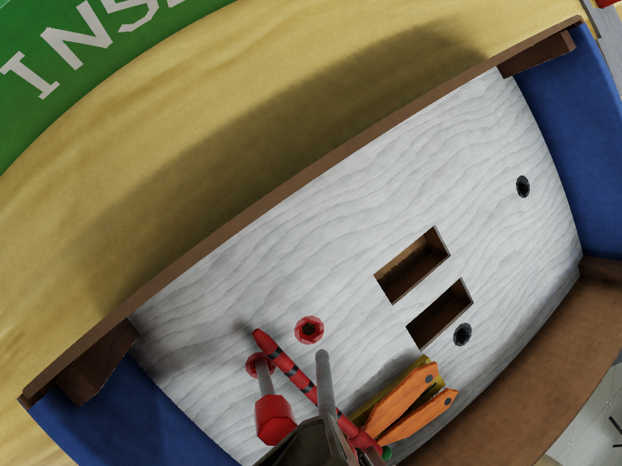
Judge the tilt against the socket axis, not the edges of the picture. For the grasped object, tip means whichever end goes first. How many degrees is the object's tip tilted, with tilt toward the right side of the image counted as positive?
12°

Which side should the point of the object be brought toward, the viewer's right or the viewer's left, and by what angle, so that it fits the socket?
The viewer's left, 12°

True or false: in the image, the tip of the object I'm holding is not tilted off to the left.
True

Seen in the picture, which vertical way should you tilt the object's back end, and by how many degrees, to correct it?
Up, 8°

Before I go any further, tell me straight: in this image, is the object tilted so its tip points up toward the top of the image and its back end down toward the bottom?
Yes

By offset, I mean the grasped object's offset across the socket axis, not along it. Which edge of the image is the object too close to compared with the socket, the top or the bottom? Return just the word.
bottom

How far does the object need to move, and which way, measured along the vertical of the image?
2.0 mm toward the top

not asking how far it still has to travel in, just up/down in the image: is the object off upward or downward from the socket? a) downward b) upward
a
